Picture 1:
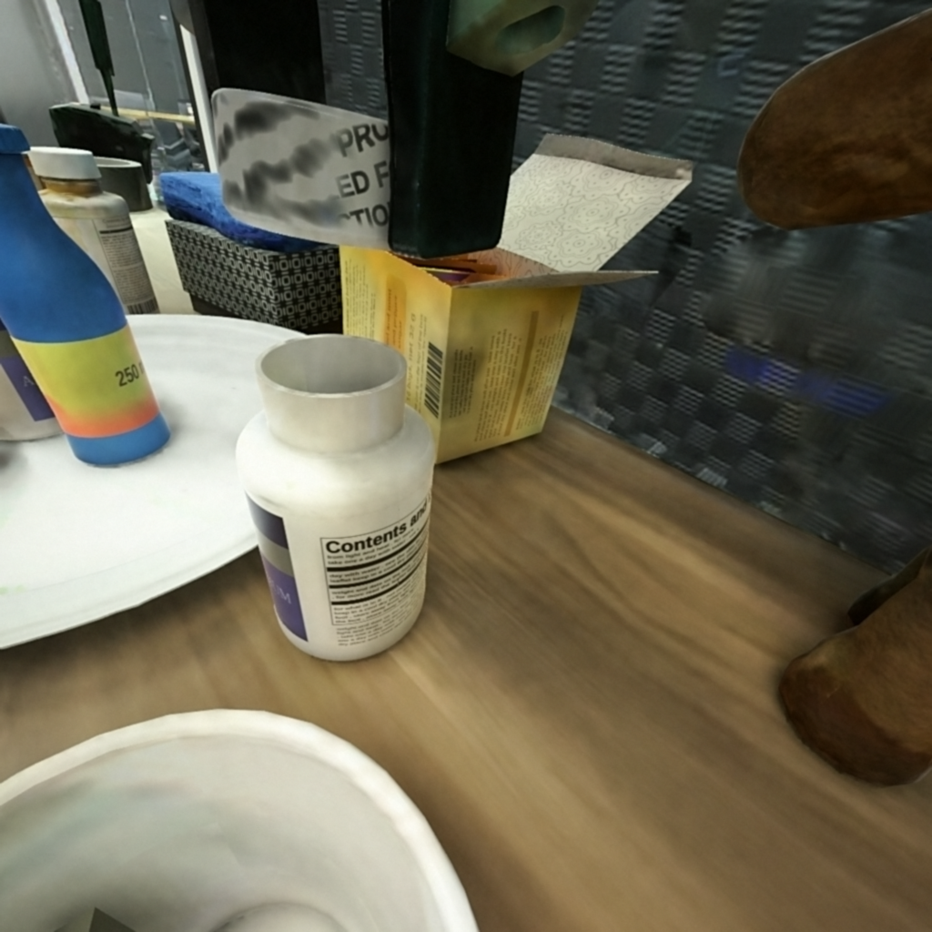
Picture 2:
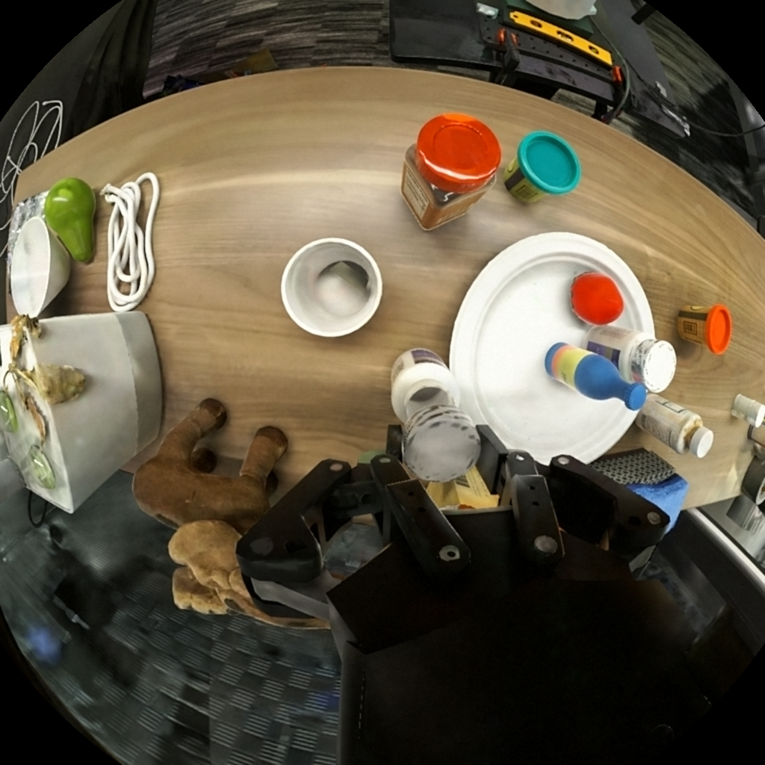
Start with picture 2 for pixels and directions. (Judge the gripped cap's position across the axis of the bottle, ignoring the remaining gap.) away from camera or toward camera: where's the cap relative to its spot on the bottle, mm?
away from camera, 5.5 mm

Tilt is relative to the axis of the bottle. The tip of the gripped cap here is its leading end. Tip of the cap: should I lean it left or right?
Left.

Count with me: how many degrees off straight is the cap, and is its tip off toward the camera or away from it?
6 degrees, toward the camera.

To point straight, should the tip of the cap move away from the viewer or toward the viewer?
away

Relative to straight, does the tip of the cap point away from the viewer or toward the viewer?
toward
